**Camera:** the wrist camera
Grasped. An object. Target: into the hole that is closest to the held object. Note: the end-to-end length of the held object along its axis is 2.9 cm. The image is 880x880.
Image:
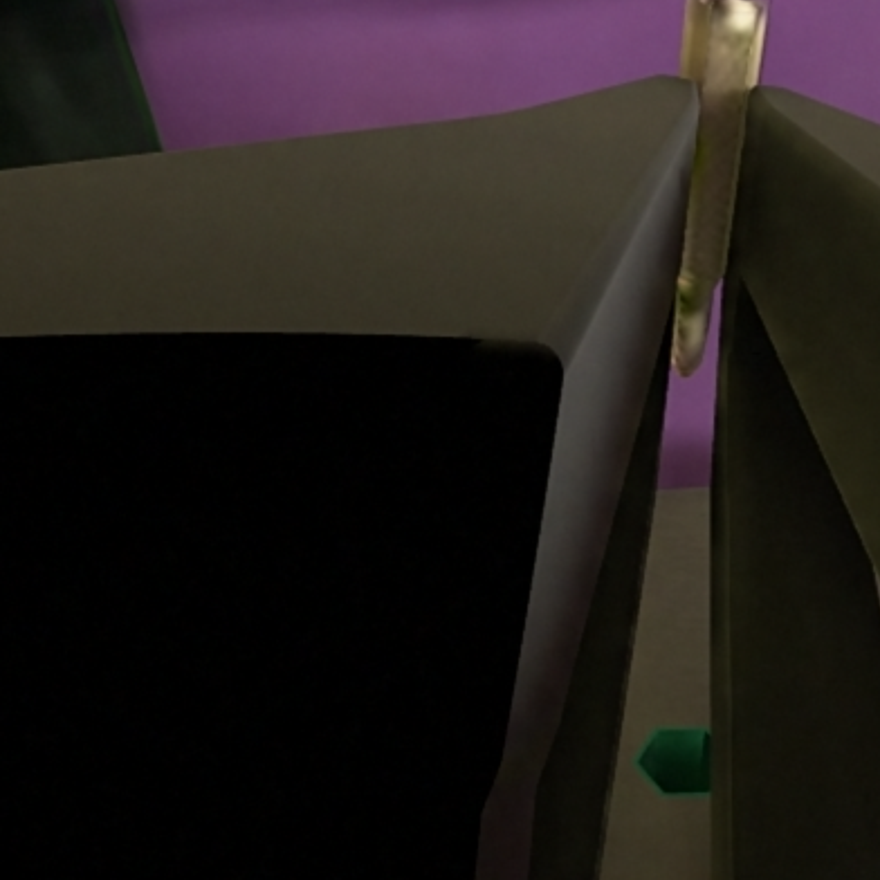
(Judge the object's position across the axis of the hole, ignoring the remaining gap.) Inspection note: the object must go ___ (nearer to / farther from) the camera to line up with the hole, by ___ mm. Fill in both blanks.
Farther from, 2.9 mm
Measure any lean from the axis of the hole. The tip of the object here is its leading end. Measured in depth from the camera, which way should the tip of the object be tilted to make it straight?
Toward the camera
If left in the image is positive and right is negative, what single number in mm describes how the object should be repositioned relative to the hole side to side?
-2.8 mm
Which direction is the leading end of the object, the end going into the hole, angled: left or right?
left
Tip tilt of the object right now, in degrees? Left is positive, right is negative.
+1.7°
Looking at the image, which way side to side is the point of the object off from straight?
Left
